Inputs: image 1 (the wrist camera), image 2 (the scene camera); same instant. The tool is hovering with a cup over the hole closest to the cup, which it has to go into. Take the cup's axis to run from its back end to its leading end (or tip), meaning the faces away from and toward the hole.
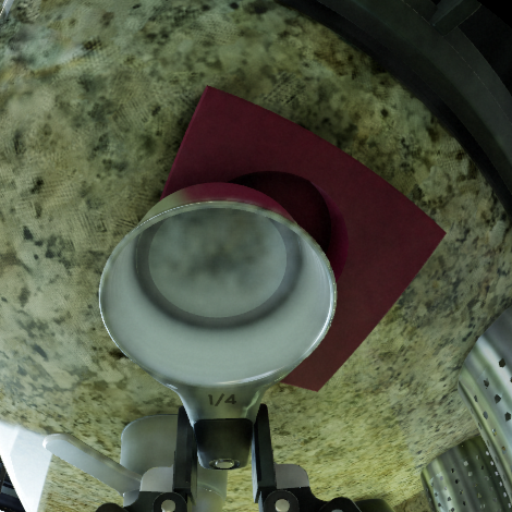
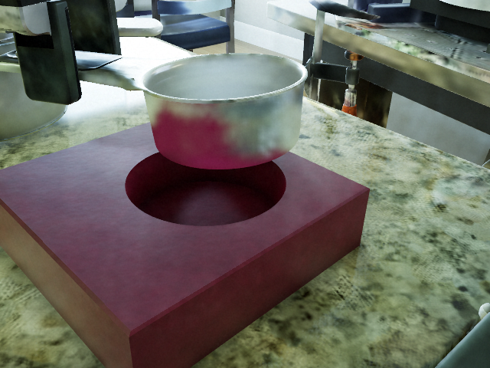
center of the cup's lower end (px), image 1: (217, 264)
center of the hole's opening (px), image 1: (269, 254)
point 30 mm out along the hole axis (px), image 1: (287, 303)
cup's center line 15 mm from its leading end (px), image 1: (217, 292)
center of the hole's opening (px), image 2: (206, 179)
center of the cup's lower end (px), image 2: (227, 140)
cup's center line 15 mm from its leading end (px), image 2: (225, 102)
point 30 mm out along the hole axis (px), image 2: (205, 100)
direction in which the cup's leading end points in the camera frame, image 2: [0.04, 0.88, 0.47]
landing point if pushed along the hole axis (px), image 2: (227, 158)
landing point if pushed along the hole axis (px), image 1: (217, 253)

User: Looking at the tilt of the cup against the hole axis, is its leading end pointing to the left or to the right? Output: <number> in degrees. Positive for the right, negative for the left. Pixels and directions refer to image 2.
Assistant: 4

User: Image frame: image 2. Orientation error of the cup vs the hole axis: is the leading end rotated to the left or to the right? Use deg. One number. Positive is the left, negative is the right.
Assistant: -4

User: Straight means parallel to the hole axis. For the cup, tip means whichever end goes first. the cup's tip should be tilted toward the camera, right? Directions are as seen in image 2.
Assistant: no

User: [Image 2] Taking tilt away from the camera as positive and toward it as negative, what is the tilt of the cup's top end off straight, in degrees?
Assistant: +3°

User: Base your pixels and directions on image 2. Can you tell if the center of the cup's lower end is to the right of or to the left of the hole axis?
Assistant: right

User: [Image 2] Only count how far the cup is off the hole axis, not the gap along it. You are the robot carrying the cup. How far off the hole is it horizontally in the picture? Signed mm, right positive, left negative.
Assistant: +7.8 mm

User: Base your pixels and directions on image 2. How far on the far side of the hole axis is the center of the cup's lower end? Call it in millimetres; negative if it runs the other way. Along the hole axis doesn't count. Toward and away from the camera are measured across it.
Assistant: 15.7

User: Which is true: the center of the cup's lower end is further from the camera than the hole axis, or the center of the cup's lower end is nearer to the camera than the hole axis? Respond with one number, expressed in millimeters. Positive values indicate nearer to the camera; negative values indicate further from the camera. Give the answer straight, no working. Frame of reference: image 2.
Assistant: -15.7

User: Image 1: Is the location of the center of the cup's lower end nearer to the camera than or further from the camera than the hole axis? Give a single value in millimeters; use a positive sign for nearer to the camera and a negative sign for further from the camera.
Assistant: 4.4
